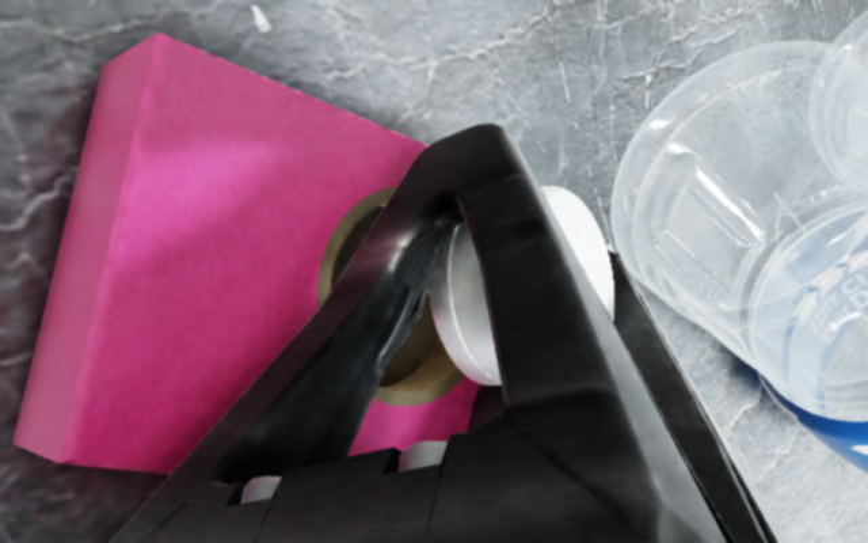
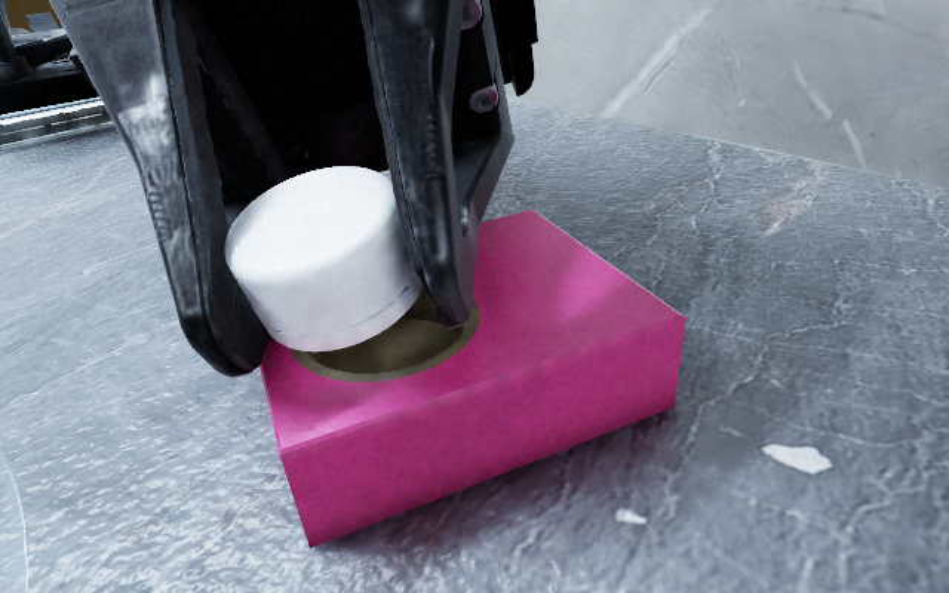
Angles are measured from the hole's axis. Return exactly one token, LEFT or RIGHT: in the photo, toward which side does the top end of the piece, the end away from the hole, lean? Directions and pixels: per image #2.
LEFT

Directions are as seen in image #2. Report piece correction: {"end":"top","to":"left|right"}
{"end":"top","to":"right"}

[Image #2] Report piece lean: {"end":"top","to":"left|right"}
{"end":"top","to":"left"}

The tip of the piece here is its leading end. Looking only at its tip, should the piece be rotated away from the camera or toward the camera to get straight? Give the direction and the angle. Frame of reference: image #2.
Toward the camera, 10.5°

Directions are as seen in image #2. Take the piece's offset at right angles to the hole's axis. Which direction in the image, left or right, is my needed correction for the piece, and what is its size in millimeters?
Right, 6.1 mm

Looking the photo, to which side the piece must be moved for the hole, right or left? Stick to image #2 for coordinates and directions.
Right

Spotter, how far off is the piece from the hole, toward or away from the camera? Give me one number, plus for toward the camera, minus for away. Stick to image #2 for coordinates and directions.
+2.9 mm
